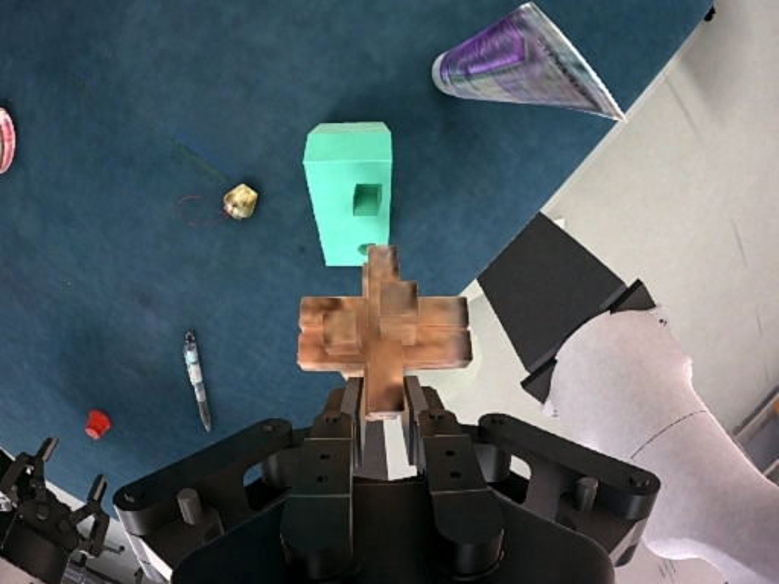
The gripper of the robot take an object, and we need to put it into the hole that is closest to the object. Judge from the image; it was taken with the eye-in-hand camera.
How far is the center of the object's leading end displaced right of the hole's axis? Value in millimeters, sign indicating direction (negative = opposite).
7
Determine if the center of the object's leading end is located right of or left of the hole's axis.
Right
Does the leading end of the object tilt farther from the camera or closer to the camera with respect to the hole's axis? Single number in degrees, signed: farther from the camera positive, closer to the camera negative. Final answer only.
0
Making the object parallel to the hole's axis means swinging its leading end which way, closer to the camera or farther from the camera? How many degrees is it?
0°
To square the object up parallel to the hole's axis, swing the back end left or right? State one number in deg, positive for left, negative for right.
0
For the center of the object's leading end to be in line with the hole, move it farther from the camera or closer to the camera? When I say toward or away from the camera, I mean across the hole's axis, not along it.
Farther
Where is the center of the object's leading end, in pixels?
(379, 260)
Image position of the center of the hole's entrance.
(366, 200)
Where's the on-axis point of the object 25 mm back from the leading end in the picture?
(380, 308)
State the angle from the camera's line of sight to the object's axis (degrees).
59
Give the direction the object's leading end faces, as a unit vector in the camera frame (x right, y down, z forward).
[-0.02, -0.90, 0.44]
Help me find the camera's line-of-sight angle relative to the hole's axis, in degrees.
50
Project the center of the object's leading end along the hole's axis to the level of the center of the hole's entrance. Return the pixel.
(379, 189)
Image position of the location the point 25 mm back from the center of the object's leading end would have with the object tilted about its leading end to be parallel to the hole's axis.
(380, 308)
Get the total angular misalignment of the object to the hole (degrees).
1
